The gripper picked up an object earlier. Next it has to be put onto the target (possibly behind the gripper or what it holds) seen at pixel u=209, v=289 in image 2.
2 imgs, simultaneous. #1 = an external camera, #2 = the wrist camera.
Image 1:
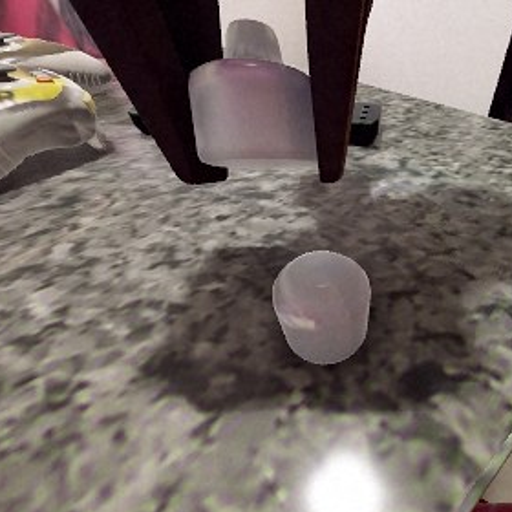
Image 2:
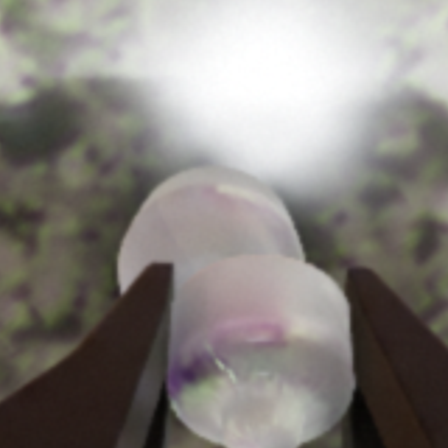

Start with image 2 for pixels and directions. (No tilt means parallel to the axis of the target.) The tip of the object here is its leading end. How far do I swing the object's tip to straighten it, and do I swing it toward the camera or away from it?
28°, away from the camera

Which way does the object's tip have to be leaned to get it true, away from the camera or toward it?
Away

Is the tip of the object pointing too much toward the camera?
Yes

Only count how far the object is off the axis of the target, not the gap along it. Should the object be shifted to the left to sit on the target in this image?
Yes

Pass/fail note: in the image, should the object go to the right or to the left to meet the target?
To the left

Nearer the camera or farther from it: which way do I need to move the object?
Farther from it.

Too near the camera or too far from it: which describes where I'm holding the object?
Too near the camera.
